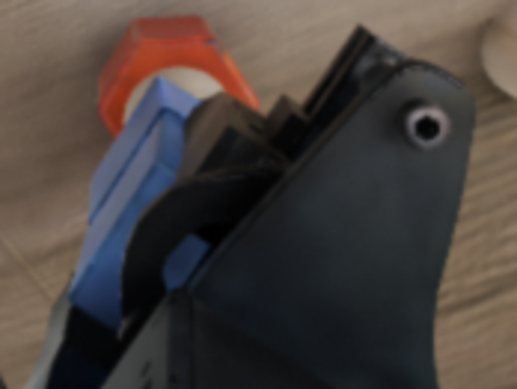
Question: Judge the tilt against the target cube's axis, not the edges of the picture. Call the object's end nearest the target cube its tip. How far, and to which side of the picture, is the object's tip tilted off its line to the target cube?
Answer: 4° to the right

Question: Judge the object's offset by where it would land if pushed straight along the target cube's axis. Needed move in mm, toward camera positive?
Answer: 1.5 mm

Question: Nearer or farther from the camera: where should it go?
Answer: nearer
